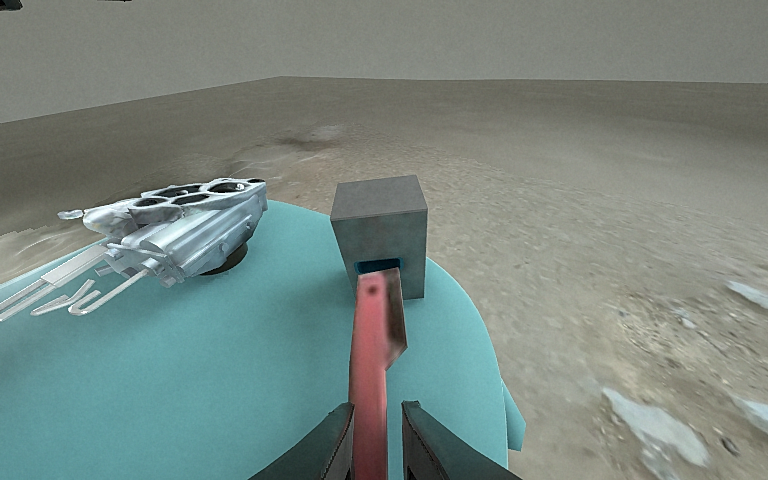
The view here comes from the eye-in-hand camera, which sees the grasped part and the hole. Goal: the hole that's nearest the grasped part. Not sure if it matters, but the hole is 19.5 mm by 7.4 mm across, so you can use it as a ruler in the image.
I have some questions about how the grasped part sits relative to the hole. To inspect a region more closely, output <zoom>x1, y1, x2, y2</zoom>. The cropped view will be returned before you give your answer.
<zoom>220, 180, 520, 480</zoom>
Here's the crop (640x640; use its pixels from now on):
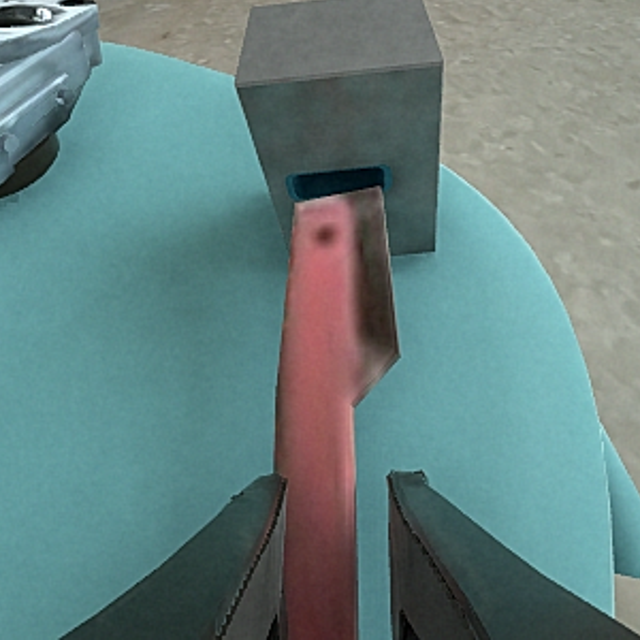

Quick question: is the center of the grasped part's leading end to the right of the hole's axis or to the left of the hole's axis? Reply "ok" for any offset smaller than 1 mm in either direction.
ok

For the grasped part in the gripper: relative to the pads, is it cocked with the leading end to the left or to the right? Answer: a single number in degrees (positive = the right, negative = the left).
-1

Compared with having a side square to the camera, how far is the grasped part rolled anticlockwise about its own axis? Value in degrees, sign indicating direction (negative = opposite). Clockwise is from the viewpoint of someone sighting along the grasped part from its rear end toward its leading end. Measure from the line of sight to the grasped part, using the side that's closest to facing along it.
11

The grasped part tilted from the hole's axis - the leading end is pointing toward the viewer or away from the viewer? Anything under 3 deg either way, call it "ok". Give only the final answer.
Toward

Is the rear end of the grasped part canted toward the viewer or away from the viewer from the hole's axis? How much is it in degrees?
Away, 7 deg

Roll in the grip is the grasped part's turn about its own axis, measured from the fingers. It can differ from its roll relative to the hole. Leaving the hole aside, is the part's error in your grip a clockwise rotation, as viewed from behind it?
No

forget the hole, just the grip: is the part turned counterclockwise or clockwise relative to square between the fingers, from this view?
counterclockwise

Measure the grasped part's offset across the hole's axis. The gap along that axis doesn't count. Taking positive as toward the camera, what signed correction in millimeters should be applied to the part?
-1.7 mm

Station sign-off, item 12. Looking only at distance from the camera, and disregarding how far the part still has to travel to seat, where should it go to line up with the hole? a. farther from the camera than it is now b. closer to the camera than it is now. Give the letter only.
a
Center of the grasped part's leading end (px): [338, 197]
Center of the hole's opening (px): [339, 182]
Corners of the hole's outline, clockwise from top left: [290, 175], [384, 166], [385, 189], [296, 198]
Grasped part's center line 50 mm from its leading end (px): [348, 519]
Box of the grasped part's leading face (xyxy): [295, 184, 382, 208]
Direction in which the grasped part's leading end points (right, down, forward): [-0.04, -0.75, 0.66]
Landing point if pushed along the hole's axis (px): [338, 177]
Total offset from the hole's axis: 1.7 mm
